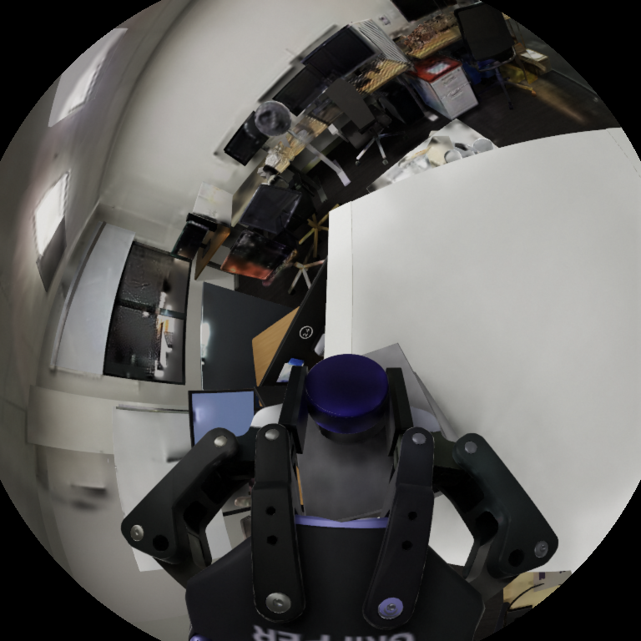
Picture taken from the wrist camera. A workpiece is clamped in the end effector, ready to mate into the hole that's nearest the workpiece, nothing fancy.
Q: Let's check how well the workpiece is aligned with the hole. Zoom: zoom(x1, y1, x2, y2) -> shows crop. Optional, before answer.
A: zoom(290, 360, 450, 520)
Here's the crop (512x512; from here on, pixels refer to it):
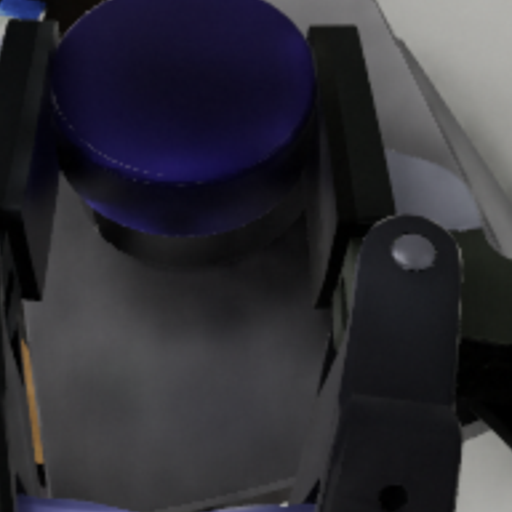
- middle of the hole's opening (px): x=196, y=154
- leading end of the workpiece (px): x=182, y=130
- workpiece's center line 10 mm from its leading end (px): x=183, y=92
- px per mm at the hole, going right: 5.9
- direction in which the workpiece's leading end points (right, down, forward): [0.06, 0.81, 0.59]
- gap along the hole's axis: 8.9 mm
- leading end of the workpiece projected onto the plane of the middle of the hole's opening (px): x=192, y=155
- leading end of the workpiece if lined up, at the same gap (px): x=186, y=128
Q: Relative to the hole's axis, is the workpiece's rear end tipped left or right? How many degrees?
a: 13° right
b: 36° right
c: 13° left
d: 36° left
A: a
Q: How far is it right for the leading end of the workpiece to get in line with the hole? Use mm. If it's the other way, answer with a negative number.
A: 0.8
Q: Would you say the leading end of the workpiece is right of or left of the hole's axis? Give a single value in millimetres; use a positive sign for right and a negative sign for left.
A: -0.8
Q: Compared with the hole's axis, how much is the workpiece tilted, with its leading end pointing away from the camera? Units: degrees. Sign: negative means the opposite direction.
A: -1
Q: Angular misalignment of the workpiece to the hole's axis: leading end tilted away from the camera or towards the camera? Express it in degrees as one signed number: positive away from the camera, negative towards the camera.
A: -1
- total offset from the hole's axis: 0.8 mm
